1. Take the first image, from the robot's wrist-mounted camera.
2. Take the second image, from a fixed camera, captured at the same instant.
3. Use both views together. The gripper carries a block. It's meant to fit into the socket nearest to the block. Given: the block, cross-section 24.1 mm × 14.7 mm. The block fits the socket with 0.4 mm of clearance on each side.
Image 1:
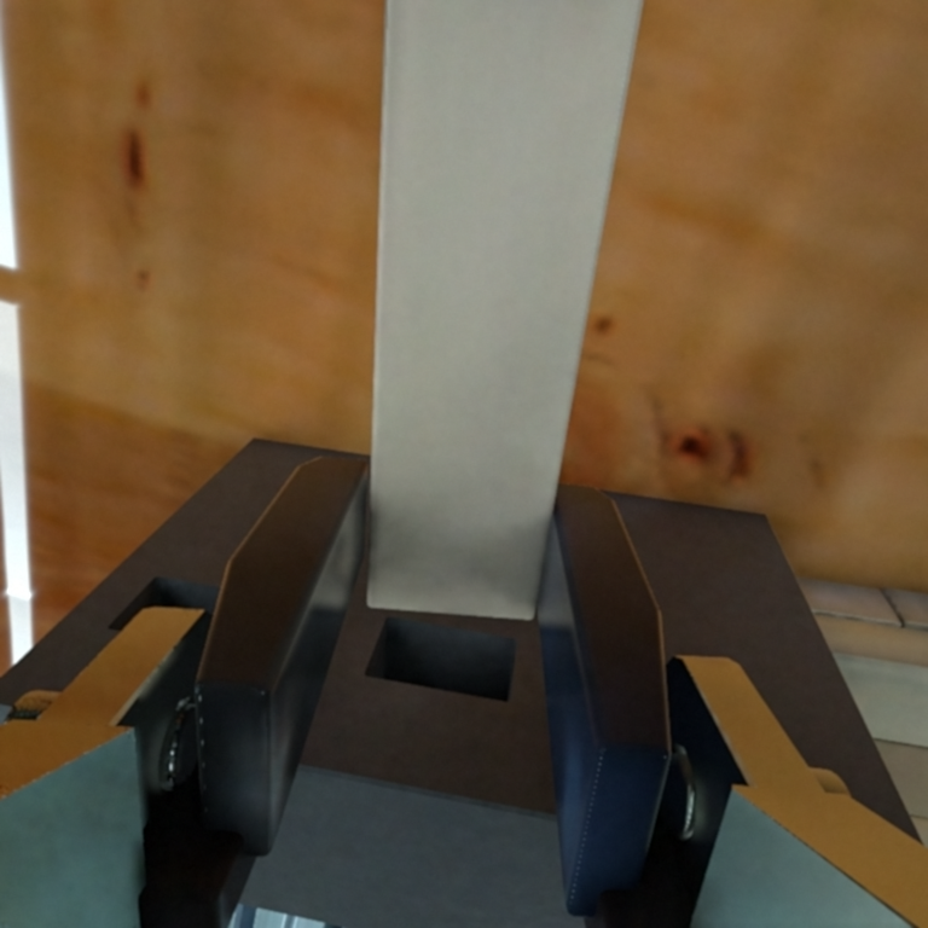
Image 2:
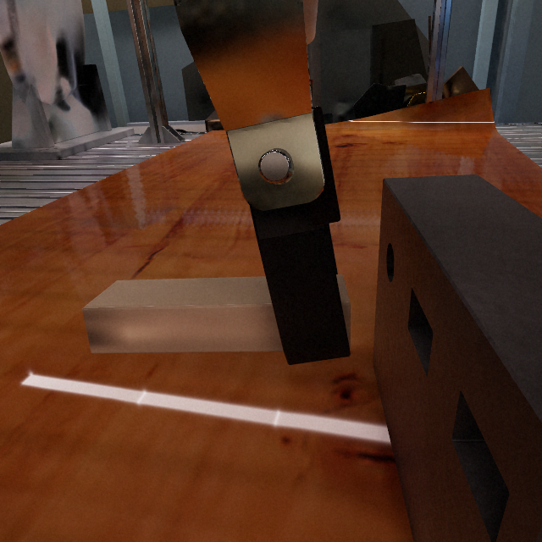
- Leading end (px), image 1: (451, 583)
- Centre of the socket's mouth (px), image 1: (444, 656)
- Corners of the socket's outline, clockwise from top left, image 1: (386, 616), (517, 639), (509, 702), (363, 675)
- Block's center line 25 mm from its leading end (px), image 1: (466, 436)
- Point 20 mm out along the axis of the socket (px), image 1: (452, 564)
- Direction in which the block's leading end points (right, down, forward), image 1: [-0.09, 0.88, 0.46]
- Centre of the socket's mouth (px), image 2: (419, 329)
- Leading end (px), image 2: (346, 310)
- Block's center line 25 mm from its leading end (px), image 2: (263, 311)
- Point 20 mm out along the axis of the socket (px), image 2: (351, 330)
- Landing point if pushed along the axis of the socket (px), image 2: (420, 308)
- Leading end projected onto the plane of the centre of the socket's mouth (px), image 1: (441, 685)
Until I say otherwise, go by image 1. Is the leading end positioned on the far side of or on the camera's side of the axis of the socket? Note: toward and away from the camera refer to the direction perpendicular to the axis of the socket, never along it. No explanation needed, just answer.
Camera's side
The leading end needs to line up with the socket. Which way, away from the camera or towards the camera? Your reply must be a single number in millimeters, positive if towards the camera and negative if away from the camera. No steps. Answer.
-6.9
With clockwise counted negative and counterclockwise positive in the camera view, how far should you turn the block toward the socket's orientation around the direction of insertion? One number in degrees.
-8°
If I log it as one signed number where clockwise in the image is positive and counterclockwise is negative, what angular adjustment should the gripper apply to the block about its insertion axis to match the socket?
8°
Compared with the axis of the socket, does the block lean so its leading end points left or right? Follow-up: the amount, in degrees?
0 deg
